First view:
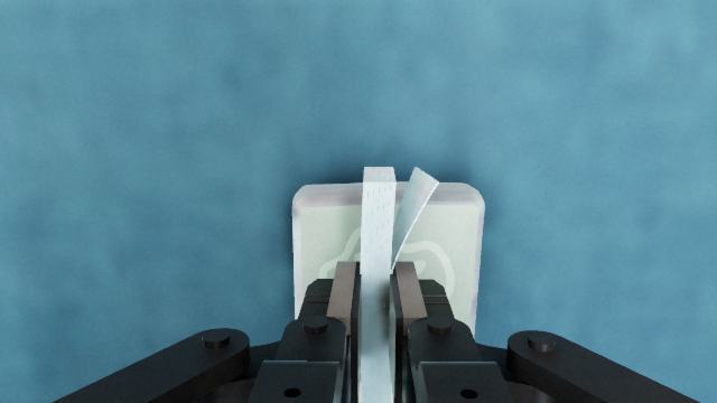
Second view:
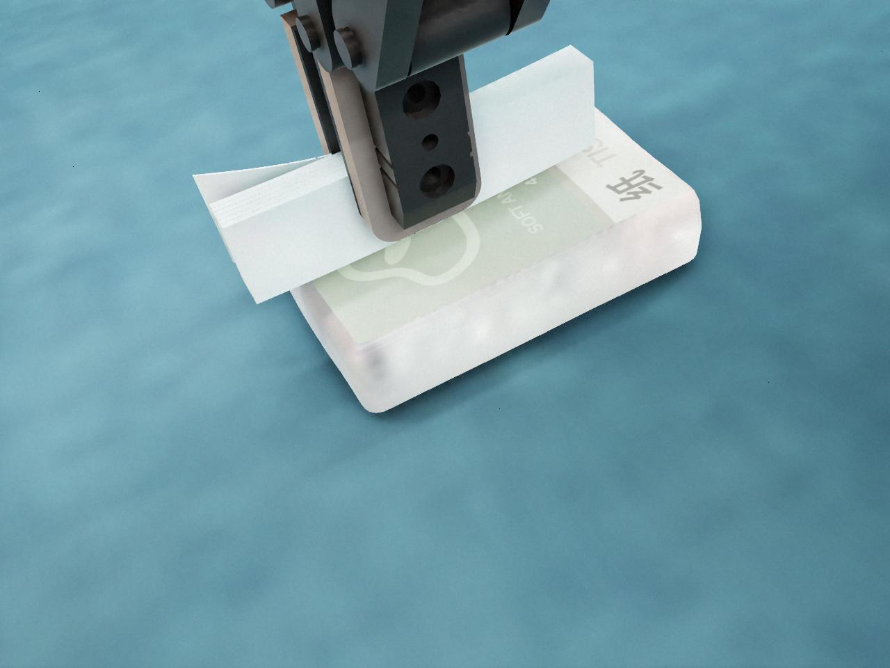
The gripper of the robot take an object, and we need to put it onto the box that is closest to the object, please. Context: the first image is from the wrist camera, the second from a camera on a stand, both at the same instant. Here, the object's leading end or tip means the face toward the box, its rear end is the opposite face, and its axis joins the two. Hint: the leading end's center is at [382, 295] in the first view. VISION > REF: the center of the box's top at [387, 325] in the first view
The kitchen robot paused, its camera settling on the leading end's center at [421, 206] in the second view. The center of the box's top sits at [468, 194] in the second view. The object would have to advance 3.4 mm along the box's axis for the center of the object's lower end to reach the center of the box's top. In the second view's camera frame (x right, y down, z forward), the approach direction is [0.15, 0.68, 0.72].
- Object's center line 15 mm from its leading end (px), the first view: [384, 319]
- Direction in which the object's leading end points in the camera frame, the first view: [0.01, -0.25, 0.97]
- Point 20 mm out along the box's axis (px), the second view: [455, 109]
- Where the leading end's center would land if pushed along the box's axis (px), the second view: [424, 220]
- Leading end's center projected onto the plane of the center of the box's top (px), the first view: [382, 290]
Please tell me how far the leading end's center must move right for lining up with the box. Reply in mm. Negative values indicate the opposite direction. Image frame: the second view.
10
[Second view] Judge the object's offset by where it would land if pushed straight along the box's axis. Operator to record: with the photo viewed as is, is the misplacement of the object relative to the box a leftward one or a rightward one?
Leftward
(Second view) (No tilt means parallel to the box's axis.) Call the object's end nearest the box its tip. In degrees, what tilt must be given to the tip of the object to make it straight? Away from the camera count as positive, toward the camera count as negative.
-2°
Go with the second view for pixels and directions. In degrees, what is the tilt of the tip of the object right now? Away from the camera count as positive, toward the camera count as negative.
+2°
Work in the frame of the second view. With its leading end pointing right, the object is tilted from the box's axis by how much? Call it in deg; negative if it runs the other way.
1
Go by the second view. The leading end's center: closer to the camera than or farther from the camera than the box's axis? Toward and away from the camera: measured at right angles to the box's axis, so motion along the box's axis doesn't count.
Closer
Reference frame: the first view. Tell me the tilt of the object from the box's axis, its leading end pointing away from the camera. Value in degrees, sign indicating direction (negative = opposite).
1
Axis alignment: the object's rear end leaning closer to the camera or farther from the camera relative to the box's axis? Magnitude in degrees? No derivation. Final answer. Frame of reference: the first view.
Closer, 1 degree
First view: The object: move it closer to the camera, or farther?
Farther
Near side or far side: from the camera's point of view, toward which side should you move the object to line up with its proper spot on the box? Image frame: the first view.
Far side
